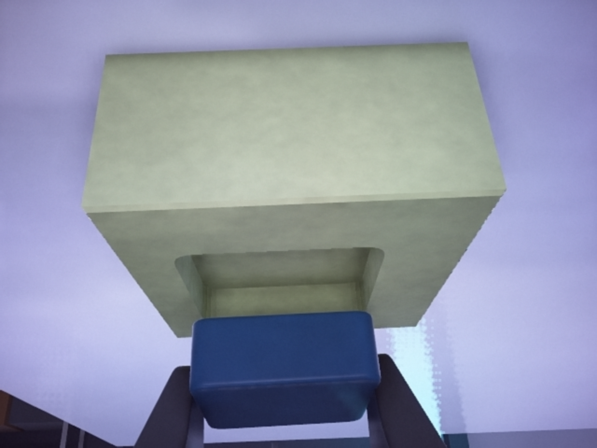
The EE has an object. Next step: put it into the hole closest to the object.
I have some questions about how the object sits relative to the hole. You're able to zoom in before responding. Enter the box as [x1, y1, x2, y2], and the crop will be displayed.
[130, 98, 480, 448]
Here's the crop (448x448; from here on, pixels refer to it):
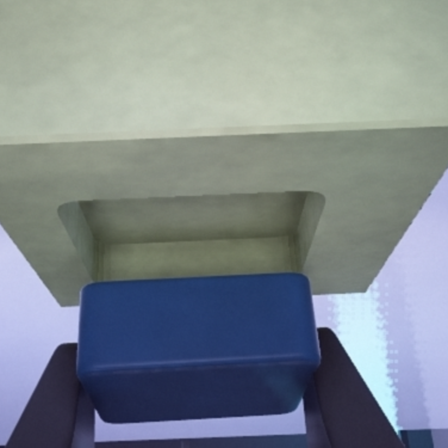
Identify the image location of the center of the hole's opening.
(195, 245)
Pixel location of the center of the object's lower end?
(196, 316)
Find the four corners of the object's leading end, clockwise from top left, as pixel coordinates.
(76, 280), (312, 269), (287, 343), (104, 352)
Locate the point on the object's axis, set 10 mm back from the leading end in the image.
(199, 382)
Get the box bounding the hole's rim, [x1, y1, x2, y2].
[51, 189, 329, 286]
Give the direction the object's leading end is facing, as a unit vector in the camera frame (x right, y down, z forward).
[-0.06, -0.84, 0.54]
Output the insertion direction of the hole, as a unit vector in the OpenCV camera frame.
[-0.05, -0.88, 0.46]
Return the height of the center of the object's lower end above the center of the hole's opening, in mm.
7.0 mm
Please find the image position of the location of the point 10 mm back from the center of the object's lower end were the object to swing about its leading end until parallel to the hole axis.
(198, 383)
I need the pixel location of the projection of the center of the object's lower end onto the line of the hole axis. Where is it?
(196, 292)
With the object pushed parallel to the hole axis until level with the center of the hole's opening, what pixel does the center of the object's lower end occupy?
(194, 272)
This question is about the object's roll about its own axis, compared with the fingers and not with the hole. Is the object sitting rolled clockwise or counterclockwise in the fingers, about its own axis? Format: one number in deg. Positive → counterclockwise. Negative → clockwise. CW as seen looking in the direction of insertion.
-1
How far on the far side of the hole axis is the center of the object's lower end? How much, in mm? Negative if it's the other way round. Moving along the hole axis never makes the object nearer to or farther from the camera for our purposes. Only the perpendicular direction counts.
12.1
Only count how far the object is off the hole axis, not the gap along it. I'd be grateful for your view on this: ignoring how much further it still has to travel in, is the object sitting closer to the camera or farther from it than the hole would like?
farther
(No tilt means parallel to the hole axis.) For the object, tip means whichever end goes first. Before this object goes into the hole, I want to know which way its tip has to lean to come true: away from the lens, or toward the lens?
Toward the lens
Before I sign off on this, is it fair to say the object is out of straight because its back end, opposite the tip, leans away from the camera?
No
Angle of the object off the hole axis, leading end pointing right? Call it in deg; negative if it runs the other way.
-1
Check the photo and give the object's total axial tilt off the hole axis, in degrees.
5 deg
